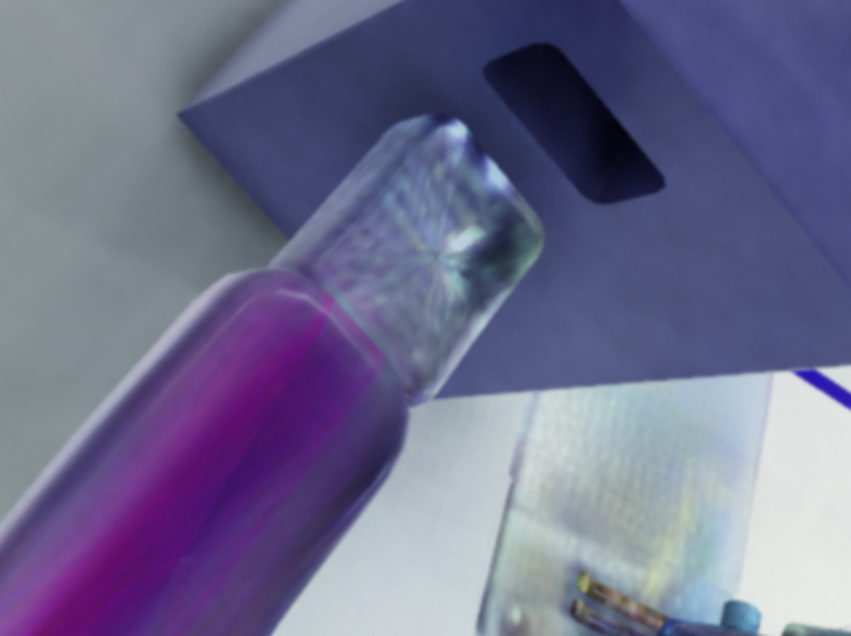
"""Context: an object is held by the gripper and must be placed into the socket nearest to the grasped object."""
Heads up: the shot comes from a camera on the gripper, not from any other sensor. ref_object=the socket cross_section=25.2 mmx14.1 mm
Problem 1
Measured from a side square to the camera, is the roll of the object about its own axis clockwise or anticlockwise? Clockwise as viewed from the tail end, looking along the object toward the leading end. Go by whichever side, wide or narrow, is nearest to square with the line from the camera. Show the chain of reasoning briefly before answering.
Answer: Across its leading end, its midline runs from [427, 109] to [527, 232]
Square to the camera, that would run from [412, 120] to [545, 224]
So it's rolled about 23° clockwise
=> clockwise

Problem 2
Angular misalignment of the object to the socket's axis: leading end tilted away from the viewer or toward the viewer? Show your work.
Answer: If it were straight, the object would be seen about 55° from end-on
It's seen about 58° from end-on
Its tail end leans 58 - 55 = 3° away from the viewer, so its leading end points toward the viewer
=> toward

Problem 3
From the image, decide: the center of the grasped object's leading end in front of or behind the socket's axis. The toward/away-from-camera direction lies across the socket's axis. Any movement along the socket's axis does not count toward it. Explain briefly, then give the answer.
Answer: Leading end at [477, 171], socket at [572, 126]
Gap along the axis ≈ 7.8 mm
Pushed straight in, it lands at [506, 132]
Its miss has a component of 42.5 px away from the viewer
Scale that way ≈ 4.79 px/mm
Offset = 42.5 / 4.79 = 8.9 mm
=> behind

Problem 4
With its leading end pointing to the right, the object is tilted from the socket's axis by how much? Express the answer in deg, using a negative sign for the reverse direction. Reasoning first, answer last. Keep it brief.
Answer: Leading end at [477, 171]
50 mm back along its center line: [240, 471]
If it were straight, that would be at [257, 475]
The difference has a component of 16.3 px to the left
At about 9.21 px/mm, that's 16.3 / 9.21 = 1.8 mm
Its tail end leans asin(1.8 / 50) = 2° that way, so its leading end points to the right
=> 2

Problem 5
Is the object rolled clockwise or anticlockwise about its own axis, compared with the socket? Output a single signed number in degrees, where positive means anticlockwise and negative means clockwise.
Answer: -1

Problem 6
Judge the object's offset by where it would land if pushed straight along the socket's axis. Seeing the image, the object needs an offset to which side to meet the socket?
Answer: The right
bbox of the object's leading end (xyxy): [401, 101, 556, 236]
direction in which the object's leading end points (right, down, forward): [0.60, -0.63, 0.49]
